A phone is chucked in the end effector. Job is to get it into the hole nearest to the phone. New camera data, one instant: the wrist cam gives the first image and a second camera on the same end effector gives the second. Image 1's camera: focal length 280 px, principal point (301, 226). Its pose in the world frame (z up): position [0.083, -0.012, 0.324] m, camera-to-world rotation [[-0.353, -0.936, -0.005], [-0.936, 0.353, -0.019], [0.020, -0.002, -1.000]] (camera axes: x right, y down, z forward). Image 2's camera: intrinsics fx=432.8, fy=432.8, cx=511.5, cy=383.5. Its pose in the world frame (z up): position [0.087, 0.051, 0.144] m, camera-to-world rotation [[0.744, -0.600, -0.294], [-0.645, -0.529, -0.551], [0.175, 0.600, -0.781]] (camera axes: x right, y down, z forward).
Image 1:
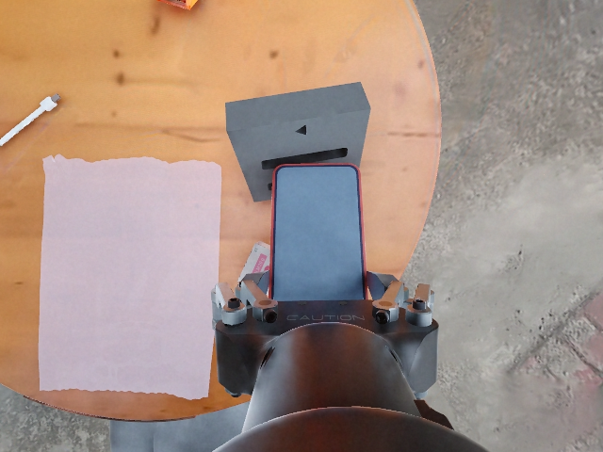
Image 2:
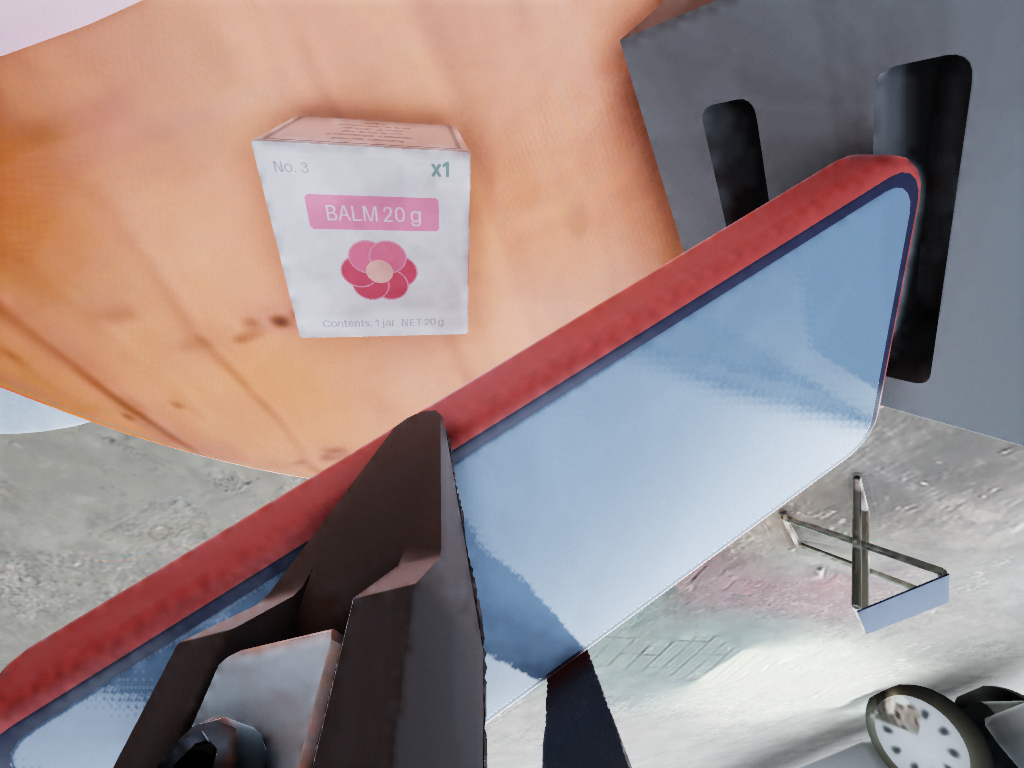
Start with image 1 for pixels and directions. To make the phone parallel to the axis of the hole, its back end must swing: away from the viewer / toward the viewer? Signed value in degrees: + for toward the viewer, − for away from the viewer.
11
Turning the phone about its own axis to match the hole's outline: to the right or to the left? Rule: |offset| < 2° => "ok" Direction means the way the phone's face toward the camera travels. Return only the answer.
ok
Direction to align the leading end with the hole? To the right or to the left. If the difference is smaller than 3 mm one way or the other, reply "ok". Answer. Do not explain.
Left
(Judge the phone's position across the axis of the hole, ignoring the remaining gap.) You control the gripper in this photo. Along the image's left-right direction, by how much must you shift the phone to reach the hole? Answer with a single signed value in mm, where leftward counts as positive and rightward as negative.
+9.2 mm
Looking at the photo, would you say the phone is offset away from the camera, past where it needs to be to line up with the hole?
Yes
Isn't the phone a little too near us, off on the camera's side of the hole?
No
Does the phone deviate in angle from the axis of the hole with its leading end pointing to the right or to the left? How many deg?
Right, 11°
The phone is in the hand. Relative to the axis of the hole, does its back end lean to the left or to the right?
Left
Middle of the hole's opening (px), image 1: (304, 158)
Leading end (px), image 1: (316, 165)
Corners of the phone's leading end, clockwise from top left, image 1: (279, 163), (354, 162), (352, 167), (280, 168)
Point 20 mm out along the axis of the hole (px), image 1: (308, 176)
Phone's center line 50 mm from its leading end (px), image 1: (317, 218)
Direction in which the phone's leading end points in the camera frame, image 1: [0.00, -0.96, 0.27]
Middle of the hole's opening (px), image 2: (907, 260)
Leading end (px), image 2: (874, 314)
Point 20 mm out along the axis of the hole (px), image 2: (859, 323)
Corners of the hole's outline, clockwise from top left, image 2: (874, 70), (976, 48), (928, 386), (870, 372)
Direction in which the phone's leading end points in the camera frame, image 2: [0.84, -0.52, 0.14]
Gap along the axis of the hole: 7.5 mm
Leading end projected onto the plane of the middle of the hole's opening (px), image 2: (891, 292)
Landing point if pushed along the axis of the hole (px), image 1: (314, 159)
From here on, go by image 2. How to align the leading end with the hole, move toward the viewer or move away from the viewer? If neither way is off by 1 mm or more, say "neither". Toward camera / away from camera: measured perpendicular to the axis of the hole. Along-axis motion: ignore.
Toward
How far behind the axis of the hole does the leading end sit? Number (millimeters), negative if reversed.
9.8
